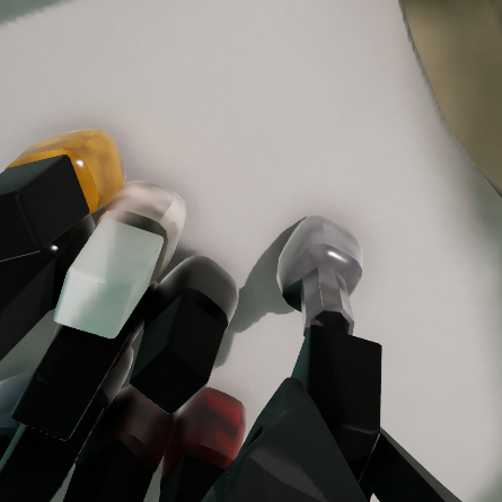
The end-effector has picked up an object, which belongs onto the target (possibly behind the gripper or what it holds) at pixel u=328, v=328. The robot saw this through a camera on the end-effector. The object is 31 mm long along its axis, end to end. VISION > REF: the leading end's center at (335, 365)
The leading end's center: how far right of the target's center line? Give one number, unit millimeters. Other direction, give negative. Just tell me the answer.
0.2
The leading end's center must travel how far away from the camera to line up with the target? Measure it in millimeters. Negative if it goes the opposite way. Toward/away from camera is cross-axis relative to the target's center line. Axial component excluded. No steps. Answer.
0.5
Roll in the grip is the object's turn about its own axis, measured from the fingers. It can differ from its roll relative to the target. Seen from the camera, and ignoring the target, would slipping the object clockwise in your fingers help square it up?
Yes
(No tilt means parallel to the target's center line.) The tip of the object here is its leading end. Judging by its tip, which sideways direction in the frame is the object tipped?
Right
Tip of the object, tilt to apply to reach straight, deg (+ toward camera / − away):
-2°
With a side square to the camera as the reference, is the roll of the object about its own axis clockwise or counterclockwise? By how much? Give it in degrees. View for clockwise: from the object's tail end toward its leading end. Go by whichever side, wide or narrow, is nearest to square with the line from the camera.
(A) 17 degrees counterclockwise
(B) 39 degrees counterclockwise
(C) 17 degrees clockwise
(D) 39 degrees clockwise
C
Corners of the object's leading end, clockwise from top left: (310, 323), (384, 344), (358, 405), (287, 385)
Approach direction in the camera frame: [-0.09, -0.29, 0.95]
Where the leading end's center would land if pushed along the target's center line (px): (329, 327)
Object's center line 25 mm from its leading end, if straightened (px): (344, 427)
